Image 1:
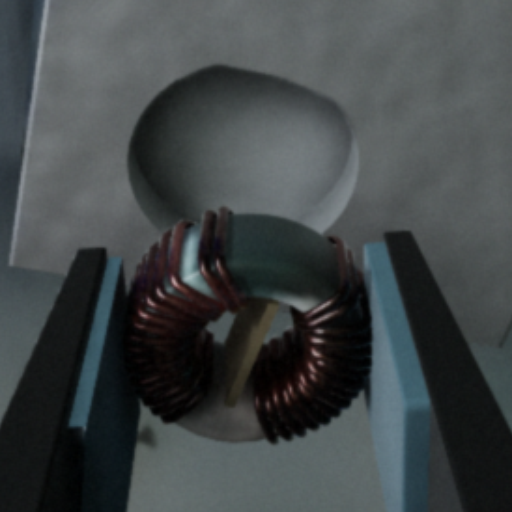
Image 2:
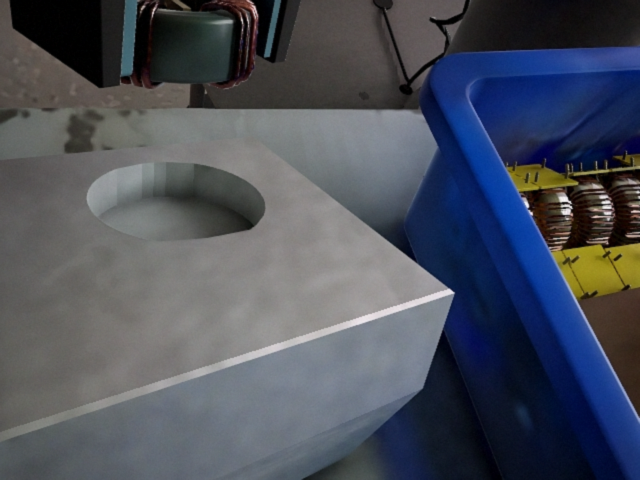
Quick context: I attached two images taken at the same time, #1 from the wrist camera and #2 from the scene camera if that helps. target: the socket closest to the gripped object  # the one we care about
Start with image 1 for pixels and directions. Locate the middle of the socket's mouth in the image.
(243, 167)
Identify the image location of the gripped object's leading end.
(248, 291)
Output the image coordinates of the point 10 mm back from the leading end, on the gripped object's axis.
(249, 333)
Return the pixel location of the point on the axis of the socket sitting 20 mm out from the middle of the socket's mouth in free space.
(244, 229)
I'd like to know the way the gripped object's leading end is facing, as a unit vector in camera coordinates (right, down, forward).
[-0.05, -0.52, 0.85]
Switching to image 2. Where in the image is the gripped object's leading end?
(168, 70)
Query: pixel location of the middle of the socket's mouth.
(179, 197)
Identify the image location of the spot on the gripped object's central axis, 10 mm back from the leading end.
(169, 24)
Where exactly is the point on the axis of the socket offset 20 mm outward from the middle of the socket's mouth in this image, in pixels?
(183, 118)
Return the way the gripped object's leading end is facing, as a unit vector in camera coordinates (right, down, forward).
[-0.15, 0.86, 0.50]
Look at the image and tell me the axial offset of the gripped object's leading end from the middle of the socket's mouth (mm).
29.1
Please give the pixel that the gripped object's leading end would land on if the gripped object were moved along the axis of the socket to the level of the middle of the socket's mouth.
(164, 189)
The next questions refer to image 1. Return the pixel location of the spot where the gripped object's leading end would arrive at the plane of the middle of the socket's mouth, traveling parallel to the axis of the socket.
(245, 192)
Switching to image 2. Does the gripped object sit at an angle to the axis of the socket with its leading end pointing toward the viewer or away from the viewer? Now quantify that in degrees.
0°
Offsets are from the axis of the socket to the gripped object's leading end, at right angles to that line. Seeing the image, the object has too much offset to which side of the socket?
The left
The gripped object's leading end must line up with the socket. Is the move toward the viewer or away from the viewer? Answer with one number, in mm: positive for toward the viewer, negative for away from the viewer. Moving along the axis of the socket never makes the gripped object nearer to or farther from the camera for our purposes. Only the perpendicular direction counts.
4.1
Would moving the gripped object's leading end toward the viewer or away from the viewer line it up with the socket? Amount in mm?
4.1 mm toward
